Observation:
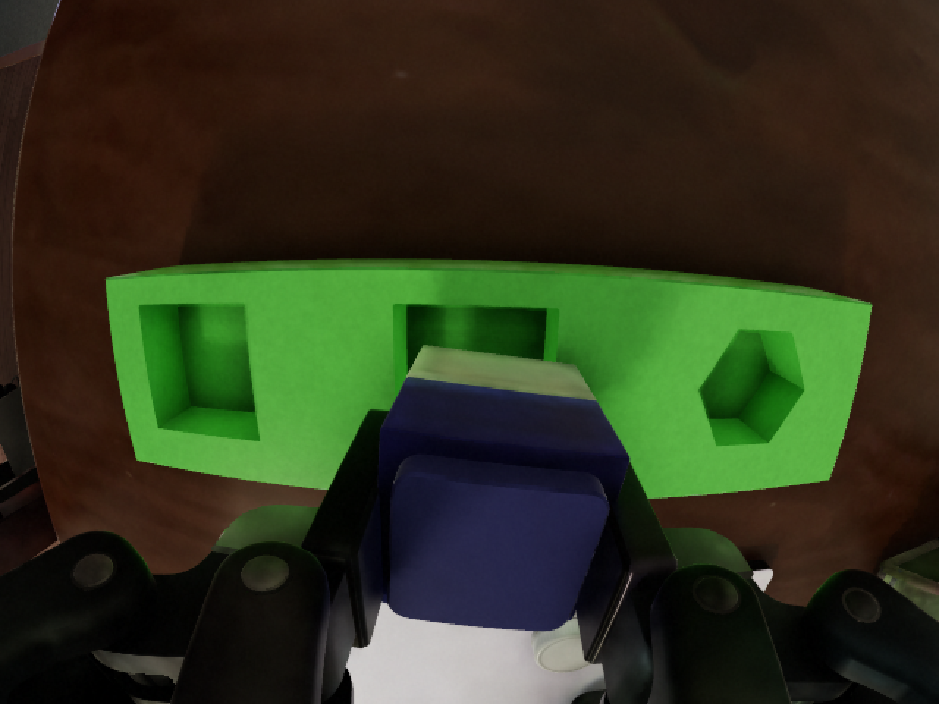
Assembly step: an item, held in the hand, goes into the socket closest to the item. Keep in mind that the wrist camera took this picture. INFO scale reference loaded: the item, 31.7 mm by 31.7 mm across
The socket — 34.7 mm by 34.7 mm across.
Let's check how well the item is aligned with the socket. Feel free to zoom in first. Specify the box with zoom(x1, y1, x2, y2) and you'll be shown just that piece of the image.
zoom(320, 250, 740, 670)
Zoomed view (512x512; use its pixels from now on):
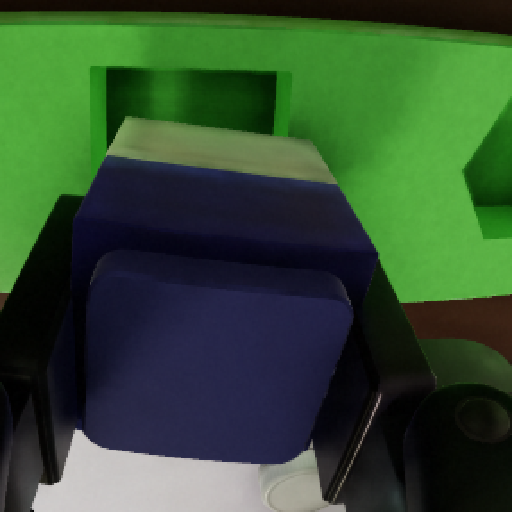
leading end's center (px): (206, 213)
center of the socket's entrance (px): (187, 165)
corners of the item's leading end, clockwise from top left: (125, 115), (312, 139), (276, 295), (110, 276)
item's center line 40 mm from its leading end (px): (207, 364)
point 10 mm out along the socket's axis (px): (186, 186)
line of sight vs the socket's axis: 19 deg
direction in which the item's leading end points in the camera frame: [0.04, -0.28, 0.96]
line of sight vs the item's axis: 25 deg
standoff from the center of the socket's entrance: 3.0 mm
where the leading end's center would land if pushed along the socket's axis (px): (206, 206)
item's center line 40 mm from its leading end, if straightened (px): (211, 358)
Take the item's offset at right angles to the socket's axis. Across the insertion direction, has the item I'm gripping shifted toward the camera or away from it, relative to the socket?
It has shifted away from the camera.
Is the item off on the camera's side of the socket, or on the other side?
the other side
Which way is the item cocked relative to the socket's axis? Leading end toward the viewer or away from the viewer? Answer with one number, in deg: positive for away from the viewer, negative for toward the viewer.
-1
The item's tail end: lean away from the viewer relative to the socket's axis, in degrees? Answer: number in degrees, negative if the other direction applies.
+1
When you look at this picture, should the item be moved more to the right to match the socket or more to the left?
left
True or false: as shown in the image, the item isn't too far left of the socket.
True
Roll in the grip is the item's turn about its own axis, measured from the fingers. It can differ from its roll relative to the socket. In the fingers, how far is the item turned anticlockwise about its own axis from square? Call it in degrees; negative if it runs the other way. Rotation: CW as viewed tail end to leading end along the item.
-3
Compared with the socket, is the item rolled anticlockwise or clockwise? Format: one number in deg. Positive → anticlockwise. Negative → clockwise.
-6
